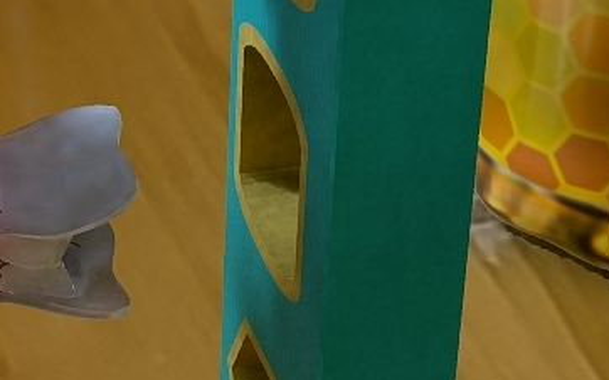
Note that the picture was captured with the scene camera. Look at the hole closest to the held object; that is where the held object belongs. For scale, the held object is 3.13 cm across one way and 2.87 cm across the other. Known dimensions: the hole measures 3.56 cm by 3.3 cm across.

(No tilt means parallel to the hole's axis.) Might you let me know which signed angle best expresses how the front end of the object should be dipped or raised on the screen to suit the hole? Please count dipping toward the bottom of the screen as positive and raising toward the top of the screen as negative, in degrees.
-3°
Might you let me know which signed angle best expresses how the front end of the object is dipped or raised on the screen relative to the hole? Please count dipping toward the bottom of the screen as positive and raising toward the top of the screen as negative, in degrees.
+3°
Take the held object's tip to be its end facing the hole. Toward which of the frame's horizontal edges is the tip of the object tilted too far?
Toward the bottom edge
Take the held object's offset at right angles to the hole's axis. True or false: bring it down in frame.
False
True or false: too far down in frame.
True
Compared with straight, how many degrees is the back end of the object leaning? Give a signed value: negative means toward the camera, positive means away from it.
+3°
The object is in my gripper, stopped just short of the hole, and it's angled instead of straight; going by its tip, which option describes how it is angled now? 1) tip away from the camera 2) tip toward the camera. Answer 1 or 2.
2
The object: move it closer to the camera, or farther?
Closer
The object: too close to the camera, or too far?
Too far
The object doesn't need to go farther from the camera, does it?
No, it doesn't.
